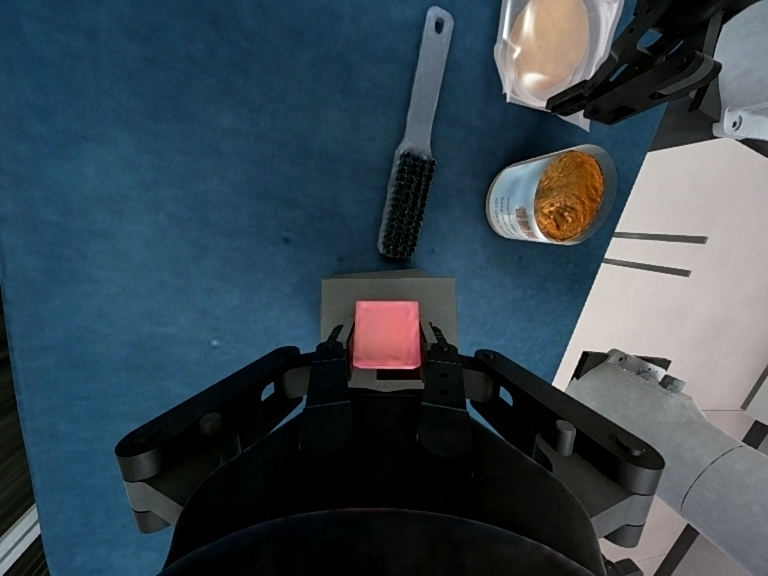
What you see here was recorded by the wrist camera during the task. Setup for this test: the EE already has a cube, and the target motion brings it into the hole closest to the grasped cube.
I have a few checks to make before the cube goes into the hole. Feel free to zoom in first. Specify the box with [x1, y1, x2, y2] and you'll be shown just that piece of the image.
[300, 260, 460, 420]
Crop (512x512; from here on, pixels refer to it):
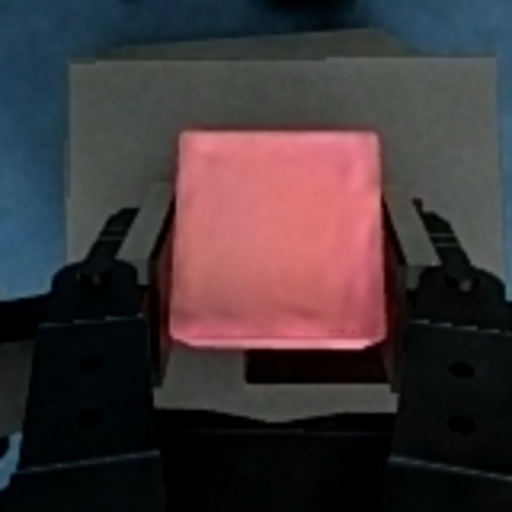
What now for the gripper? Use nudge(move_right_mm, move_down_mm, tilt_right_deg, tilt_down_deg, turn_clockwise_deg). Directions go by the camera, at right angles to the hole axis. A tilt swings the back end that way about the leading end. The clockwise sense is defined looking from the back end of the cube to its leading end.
nudge(12.3, 6.7, -1, 13, -1)
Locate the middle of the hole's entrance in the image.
(334, 289)
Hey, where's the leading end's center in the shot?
(277, 259)
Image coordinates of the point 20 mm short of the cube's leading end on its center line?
(278, 244)
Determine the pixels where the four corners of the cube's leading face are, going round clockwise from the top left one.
(198, 177), (359, 179), (364, 349), (190, 346)
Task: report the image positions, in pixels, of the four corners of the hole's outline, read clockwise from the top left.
(242, 198), (422, 196), (429, 383), (243, 384)
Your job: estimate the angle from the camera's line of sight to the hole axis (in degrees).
8
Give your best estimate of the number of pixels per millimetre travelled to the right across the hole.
4.6
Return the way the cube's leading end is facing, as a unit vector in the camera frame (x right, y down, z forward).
[0.01, 0.35, 0.94]
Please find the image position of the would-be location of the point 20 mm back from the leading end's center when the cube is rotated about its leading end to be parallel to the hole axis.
(276, 269)
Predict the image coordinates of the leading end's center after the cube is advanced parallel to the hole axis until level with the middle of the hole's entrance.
(278, 258)
